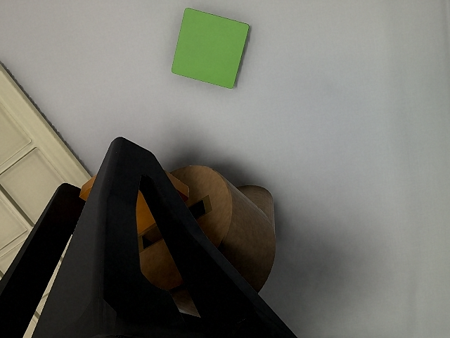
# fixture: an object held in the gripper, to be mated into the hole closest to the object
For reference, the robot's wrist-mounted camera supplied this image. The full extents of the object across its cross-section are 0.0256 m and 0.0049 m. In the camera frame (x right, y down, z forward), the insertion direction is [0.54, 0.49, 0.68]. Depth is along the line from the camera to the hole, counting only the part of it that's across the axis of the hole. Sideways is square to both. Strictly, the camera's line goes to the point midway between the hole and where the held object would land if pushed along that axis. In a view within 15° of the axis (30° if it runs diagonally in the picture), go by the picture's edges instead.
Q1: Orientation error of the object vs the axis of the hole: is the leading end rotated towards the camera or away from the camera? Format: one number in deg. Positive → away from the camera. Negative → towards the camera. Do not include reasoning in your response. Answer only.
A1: -12

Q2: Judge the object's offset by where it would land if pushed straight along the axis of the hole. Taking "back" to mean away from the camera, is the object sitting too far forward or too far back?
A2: too far back

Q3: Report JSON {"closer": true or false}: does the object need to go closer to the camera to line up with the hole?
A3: {"closer": true}

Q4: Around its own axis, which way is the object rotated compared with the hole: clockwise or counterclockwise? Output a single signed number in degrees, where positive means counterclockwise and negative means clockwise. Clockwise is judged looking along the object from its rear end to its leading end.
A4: -4

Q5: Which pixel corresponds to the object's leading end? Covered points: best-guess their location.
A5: (163, 212)

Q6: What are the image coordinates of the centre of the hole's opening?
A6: (172, 224)

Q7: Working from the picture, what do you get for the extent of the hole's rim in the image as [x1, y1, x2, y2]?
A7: [142, 199, 205, 249]

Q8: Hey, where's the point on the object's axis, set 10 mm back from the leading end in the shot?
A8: (141, 197)

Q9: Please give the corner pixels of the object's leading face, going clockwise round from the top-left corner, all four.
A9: (139, 224), (190, 188), (190, 198), (137, 234)

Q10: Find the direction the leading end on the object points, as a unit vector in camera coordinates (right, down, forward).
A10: [0.67, 0.53, 0.51]

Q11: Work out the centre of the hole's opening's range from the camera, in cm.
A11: 17.2 cm

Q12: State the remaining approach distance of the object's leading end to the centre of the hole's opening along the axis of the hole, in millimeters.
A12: 2.9 mm

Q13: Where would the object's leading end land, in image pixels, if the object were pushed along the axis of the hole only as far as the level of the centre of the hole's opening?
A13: (168, 215)
